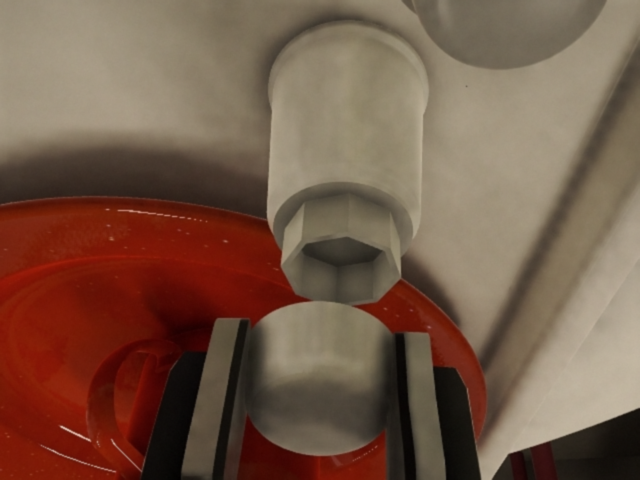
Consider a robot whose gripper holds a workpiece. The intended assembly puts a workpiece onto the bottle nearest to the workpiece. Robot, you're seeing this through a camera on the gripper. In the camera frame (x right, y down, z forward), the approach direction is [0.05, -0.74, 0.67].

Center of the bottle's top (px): (341, 272)
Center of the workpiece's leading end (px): (321, 356)
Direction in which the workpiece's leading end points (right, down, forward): [0.04, -0.63, 0.77]
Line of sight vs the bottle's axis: 51 degrees
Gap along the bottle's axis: 18 mm
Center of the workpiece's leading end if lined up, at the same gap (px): (338, 340)
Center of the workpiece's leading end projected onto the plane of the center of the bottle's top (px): (325, 289)

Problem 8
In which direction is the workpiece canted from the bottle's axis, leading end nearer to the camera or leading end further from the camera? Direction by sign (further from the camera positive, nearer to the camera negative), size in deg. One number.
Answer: 9

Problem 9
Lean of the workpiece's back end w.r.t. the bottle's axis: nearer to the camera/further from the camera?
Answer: Nearer

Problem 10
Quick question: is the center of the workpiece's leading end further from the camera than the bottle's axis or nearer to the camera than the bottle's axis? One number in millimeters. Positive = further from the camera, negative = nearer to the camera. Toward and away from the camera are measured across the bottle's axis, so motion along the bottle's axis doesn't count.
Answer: 6

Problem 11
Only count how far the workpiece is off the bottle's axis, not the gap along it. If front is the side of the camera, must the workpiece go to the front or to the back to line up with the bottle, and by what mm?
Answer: To the front, 6 mm.
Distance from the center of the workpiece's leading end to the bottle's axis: 7 mm
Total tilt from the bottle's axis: 9 degrees
